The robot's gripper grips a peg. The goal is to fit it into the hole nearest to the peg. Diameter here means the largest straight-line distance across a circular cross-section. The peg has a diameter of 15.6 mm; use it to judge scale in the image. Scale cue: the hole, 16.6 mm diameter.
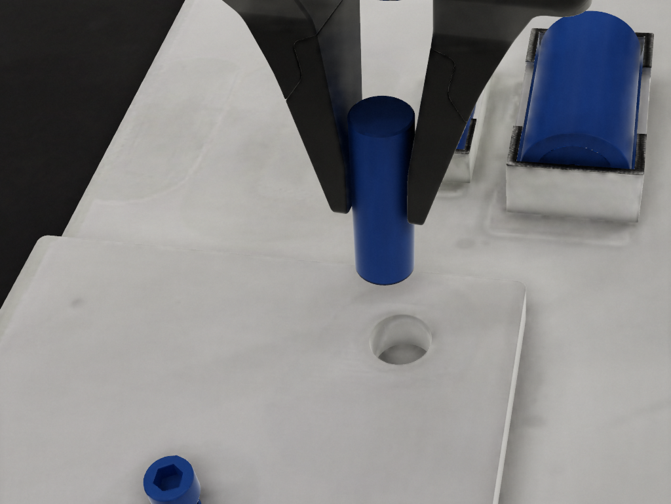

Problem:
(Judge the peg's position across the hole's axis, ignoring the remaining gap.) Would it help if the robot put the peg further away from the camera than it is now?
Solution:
No
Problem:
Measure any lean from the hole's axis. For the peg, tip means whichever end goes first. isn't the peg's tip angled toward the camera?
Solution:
yes
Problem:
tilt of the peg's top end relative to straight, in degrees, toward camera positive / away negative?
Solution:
-3.4°
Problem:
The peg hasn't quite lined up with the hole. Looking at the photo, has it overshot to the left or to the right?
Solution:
It has overshot to the left.
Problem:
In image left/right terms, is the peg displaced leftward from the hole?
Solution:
Yes
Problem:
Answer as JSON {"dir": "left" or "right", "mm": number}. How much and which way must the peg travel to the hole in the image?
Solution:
{"dir": "right", "mm": 1.5}
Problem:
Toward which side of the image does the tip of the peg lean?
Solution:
Left
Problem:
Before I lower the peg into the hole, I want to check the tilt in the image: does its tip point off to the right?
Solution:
No
